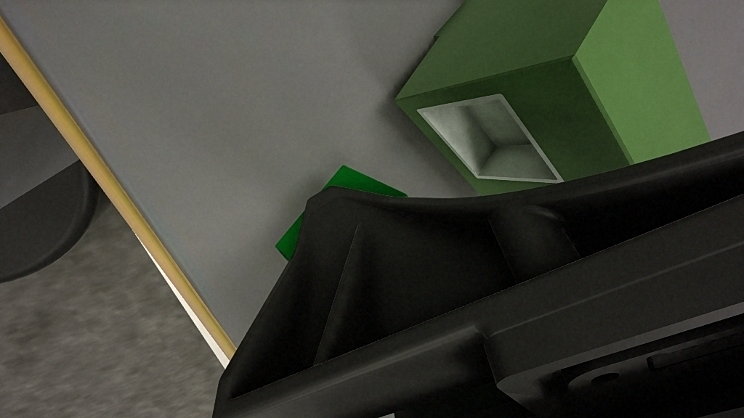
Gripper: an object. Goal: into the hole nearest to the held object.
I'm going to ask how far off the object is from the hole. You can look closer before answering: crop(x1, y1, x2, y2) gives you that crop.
crop(310, 60, 650, 400)
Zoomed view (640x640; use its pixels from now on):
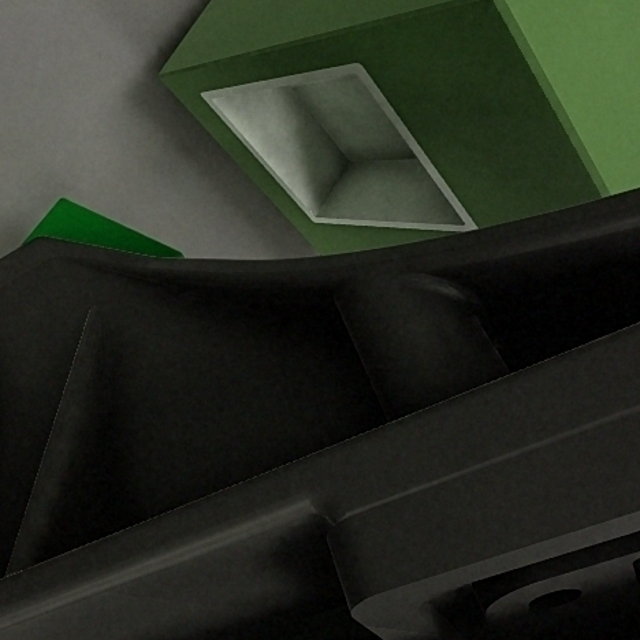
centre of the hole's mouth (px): (332, 159)
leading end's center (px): (168, 279)
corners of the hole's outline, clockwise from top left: (210, 98), (356, 73), (466, 225), (315, 217)
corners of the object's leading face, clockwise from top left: (61, 194), (181, 250), (279, 366), (160, 299)
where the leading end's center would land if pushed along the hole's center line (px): (264, 134)
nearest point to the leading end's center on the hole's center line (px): (235, 313)

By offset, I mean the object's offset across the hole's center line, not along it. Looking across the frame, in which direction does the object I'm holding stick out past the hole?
To the left.

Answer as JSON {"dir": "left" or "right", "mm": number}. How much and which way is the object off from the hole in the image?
{"dir": "left", "mm": 14.1}

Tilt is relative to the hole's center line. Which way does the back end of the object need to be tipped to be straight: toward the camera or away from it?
The back end needs to be tipped toward the camera.

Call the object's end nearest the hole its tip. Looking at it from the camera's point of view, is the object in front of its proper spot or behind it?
behind

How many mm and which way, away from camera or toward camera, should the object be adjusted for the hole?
5.4 mm toward the camera.

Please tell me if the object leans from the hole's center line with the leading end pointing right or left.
right

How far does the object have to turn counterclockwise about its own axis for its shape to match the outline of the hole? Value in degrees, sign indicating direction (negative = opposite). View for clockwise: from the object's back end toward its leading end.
13

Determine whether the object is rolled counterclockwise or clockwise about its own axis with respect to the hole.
clockwise
